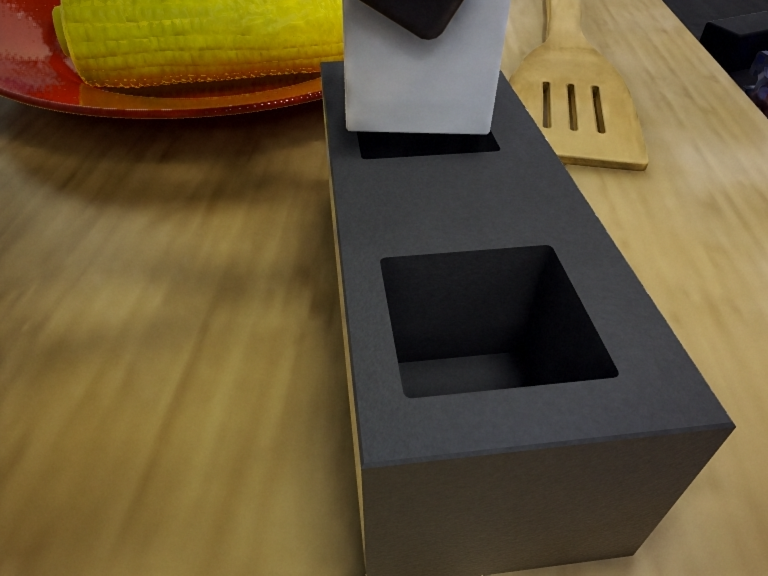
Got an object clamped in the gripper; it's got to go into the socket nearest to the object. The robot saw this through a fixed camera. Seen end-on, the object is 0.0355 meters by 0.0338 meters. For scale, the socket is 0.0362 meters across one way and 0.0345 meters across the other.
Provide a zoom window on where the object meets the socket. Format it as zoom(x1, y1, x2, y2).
zoom(280, 0, 590, 310)
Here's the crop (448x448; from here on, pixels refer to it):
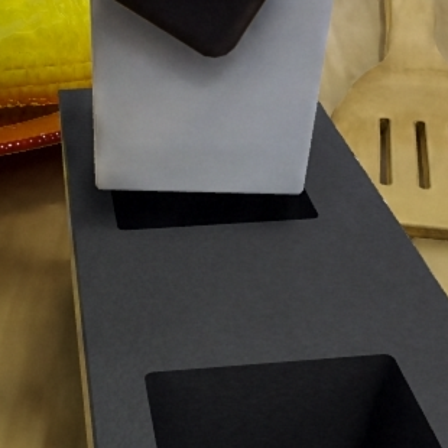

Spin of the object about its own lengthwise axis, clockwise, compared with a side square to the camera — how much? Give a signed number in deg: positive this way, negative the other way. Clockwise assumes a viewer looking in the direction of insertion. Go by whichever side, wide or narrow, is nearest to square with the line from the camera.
-3

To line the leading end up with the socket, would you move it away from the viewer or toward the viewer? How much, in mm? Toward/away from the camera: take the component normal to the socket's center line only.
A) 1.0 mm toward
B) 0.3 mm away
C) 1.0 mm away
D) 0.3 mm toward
C

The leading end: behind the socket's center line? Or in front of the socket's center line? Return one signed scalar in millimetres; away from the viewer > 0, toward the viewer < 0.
-1.0

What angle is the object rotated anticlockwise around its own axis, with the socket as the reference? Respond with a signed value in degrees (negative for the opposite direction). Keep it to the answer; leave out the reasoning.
-8

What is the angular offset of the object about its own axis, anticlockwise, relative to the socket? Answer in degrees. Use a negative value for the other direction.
-8

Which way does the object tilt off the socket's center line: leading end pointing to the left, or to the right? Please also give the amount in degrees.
Left, 1°

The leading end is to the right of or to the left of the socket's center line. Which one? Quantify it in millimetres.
Left, 1.5 mm

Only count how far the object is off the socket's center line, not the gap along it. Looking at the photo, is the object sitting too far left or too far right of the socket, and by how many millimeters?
Too far left, 1.5 mm

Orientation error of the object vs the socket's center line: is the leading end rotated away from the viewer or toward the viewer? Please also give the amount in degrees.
0°

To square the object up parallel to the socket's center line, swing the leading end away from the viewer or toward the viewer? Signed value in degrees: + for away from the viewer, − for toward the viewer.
0

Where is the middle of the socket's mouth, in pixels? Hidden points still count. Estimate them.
(203, 177)

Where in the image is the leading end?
(197, 149)

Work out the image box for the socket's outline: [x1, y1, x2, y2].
[102, 133, 320, 230]

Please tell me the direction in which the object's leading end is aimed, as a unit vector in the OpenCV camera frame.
[-0.02, 0.72, 0.69]

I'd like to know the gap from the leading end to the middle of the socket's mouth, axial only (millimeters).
6.1 mm

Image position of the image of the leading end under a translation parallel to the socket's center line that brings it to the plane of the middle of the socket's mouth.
(195, 179)

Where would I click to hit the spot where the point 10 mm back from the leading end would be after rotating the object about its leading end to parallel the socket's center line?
(199, 95)

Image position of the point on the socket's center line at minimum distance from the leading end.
(205, 147)
